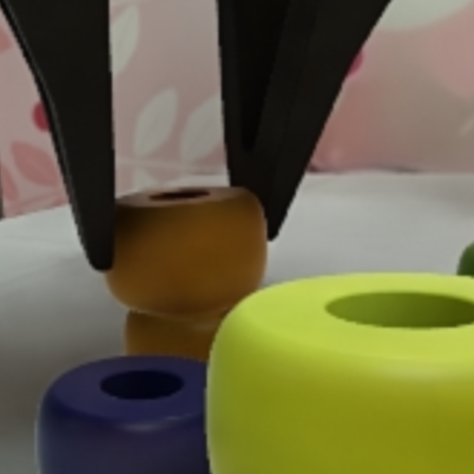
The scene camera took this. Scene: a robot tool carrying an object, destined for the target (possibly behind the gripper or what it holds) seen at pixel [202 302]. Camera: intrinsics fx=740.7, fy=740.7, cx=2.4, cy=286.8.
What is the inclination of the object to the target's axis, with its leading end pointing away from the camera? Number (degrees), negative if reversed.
1
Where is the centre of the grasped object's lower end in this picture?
(183, 297)
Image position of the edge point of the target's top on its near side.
(204, 322)
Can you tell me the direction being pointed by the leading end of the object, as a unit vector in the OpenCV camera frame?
[0.11, 0.97, 0.24]
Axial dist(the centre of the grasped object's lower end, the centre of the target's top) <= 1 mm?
yes
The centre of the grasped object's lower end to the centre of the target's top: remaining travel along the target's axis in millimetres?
0.2 mm
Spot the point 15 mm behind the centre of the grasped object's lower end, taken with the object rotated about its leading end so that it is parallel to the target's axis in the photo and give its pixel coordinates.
(180, 214)
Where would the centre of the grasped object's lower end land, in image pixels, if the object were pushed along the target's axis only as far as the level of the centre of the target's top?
(184, 298)
